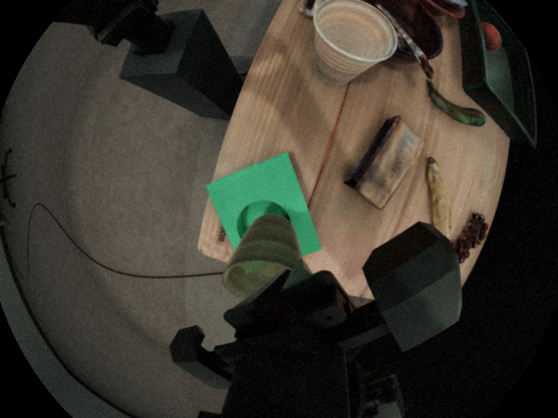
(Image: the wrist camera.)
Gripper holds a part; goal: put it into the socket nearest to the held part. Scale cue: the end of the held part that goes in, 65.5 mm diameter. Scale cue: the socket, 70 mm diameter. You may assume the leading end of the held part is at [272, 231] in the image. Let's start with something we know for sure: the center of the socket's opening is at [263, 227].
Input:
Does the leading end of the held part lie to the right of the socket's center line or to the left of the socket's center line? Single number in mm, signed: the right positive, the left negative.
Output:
12
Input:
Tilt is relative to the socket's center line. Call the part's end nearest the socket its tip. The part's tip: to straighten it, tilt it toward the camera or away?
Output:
Away, by 22°.
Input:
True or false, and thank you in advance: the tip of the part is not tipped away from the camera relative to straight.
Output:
True
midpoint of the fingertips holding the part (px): [298, 263]
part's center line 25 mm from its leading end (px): [270, 245]
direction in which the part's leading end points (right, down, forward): [0.07, -0.57, 0.82]
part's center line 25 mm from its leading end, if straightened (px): [271, 238]
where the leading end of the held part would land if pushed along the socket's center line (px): [273, 227]
